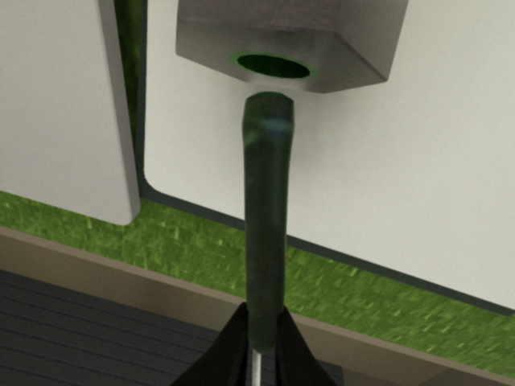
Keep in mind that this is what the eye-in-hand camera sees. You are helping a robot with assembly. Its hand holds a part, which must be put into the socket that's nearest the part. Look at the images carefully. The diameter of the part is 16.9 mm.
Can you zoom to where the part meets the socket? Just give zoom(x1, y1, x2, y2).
zoom(130, 40, 370, 280)
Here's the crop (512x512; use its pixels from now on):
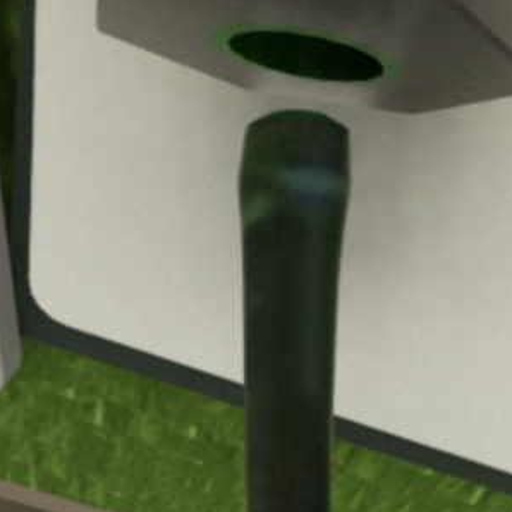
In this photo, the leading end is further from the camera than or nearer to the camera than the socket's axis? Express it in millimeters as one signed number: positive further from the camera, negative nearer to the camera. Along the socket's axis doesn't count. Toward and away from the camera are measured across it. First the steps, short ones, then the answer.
Leading end at (296, 116), socket at (305, 59)
Gap along the axis ≈ 6.7 mm
Pushed straight in, it lands at (304, 68)
Its miss has a component of 9.8 px further from the camera
Scale that way ≈ 1.8 px/mm
Offset = 9.8 / 1.8 = 5.4 mm
=> 5.4
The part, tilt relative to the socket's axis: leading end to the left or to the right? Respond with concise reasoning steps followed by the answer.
Leading end at (296, 116)
50 mm back along its center line: (287, 441)
If it were straight, that would be at (241, 428)
The difference has a component of 47.3 px to the right
At about 6.13 px/mm, that's 47.3 / 6.13 = 7.7 mm
Its tail end leans asin(7.7 / 50) = 9° that way, so its leading end points to the left
=> Left
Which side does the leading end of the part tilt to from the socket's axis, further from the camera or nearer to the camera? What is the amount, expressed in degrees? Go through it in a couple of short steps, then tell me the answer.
If it were straight, the part would be seen about 81° from end-on
It's seen about 77° from end-on
Its tail end leans 81 - 77 = 4° nearer to the camera, so its leading end points further from the camera
=> Further, 4 deg
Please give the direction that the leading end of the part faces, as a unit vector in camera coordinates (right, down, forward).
[0.02, -0.99, -0.13]
